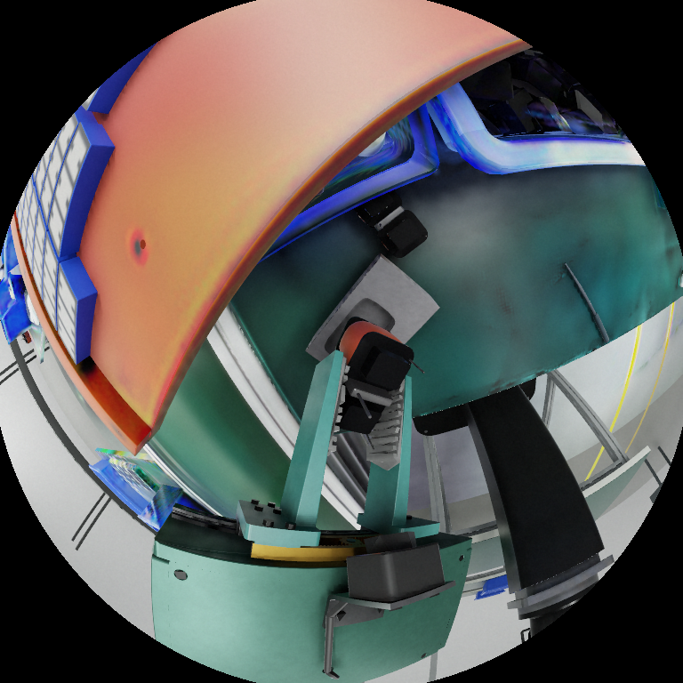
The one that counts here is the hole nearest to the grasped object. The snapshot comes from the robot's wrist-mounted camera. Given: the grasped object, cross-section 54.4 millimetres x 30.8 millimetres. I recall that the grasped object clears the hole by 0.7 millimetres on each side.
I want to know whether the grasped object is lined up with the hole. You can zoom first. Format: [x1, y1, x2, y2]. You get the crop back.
[270, 230, 490, 450]
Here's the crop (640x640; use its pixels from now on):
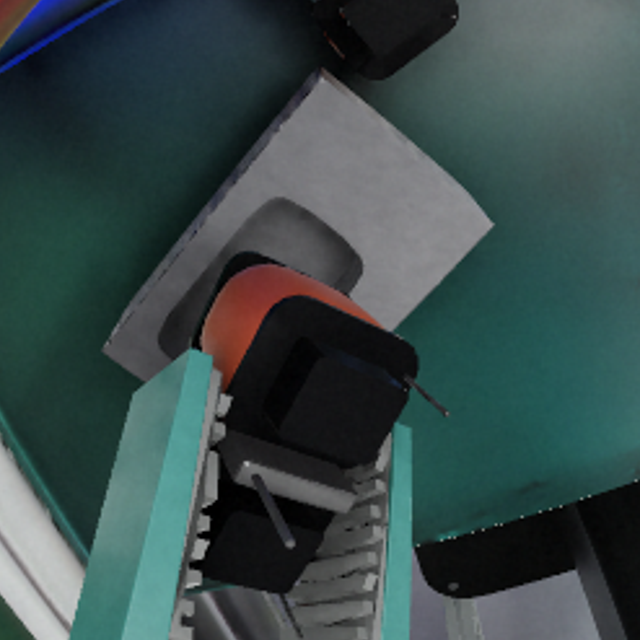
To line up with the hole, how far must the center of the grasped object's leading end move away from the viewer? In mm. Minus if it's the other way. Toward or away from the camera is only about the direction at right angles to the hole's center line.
0
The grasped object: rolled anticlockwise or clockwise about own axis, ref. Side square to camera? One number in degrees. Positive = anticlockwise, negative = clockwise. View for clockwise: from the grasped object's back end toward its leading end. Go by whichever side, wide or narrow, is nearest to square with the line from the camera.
+35
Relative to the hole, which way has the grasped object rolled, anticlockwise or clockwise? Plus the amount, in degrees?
10° anticlockwise
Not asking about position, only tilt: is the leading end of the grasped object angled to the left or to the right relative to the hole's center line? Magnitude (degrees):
19° left
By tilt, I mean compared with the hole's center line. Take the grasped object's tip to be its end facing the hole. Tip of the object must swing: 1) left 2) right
2
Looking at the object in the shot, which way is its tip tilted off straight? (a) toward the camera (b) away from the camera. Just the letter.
b
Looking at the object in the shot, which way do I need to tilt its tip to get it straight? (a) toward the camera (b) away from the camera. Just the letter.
a
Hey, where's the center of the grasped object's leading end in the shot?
(241, 387)
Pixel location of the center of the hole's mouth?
(256, 305)
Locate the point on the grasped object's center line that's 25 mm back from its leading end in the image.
(278, 448)
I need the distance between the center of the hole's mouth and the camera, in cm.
18.0 cm
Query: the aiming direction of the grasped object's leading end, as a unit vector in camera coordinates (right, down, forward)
[-0.21, -0.34, 0.92]
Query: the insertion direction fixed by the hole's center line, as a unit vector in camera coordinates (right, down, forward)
[0.14, -0.43, 0.89]
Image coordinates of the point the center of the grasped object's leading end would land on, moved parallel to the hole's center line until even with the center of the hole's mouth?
(256, 304)
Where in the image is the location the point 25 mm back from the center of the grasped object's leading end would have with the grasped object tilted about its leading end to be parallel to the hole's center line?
(227, 460)
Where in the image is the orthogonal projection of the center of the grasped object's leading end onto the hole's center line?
(241, 388)
